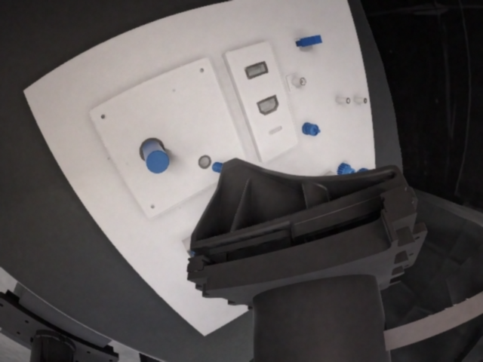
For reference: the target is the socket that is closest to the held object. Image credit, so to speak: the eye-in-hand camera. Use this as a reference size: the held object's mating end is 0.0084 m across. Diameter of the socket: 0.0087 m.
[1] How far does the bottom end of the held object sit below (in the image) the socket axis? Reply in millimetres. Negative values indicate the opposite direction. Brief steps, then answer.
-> Leading end at (215, 166), socket at (204, 162)
Gap along the axis ≈ 23.7 mm
Pushed straight in, it lands at (206, 160)
Its miss has a component of 1.7 px up in the image
Scale that way ≈ 1.06 px/mm
Offset = 1.7 / 1.06 = 1.6 mm
Answer: -1.6
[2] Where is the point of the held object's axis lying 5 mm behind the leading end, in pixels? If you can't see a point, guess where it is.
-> (219, 167)
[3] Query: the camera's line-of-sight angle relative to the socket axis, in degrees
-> 23
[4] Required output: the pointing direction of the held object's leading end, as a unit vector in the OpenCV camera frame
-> [-0.69, -0.20, 0.70]
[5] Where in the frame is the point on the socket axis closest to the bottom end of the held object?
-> (213, 168)
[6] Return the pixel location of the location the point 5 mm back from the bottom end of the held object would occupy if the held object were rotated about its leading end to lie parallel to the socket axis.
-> (218, 168)
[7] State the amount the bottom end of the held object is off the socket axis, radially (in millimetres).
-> 2.5
